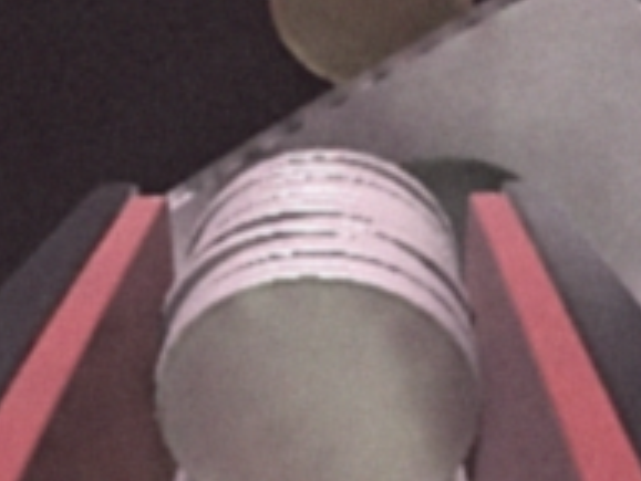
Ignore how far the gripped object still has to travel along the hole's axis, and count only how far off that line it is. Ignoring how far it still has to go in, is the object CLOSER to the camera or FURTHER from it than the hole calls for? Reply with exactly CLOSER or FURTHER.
CLOSER
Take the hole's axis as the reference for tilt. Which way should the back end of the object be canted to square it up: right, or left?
It should be canted right.
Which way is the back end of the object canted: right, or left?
It's canted left.
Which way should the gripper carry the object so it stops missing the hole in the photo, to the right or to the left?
It should carry it to the right.
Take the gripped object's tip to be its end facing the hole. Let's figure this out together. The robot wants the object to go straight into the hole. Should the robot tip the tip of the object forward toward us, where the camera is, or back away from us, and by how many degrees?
Back away from us, 12 degrees.
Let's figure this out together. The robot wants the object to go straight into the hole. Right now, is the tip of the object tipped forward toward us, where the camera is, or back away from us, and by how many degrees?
Forward toward us, 12 degrees.
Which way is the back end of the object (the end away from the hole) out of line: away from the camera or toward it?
Away from the camera
